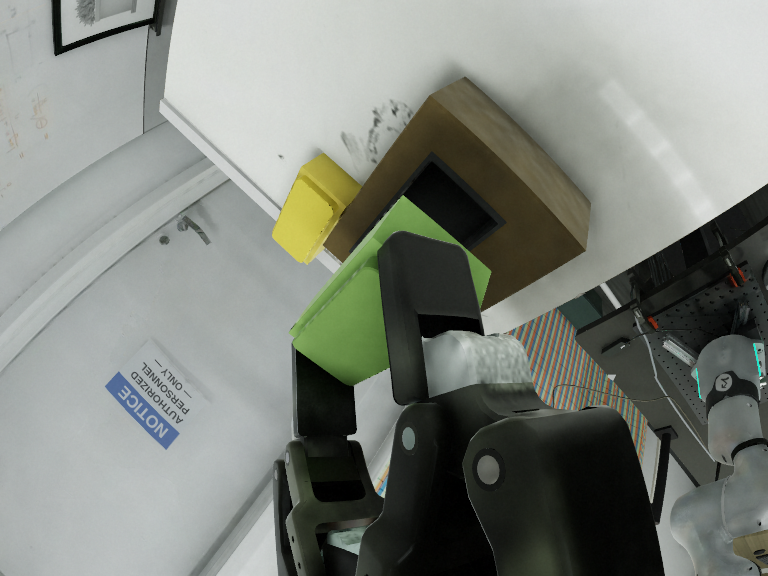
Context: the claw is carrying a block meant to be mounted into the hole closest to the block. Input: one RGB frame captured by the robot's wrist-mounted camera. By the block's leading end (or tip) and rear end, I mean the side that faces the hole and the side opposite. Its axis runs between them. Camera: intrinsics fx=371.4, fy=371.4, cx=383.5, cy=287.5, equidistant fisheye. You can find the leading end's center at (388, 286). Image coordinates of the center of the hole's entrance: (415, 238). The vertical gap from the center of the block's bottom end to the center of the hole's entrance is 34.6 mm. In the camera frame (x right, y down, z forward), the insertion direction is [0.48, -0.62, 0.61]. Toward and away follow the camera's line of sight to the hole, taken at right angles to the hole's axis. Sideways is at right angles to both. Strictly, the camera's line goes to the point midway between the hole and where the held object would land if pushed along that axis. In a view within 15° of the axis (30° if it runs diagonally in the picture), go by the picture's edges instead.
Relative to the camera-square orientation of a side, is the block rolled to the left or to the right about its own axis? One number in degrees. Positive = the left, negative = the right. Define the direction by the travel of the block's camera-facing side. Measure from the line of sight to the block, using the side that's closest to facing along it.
-13

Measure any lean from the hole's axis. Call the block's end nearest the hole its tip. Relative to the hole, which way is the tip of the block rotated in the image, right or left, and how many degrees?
Left, 6 degrees

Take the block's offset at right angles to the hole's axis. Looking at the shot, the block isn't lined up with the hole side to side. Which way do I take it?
Left

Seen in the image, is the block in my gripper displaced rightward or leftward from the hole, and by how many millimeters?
Rightward, 2.6 mm

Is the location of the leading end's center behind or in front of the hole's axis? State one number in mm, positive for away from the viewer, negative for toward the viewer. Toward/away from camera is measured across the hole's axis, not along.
-8.1

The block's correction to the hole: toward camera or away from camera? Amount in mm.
Away from camera, 8.1 mm.
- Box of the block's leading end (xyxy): [314, 194, 491, 345]
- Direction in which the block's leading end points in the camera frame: [0.39, -0.67, 0.64]
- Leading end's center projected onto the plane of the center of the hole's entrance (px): (430, 230)
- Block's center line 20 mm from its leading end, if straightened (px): (355, 328)
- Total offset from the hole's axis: 8.6 mm
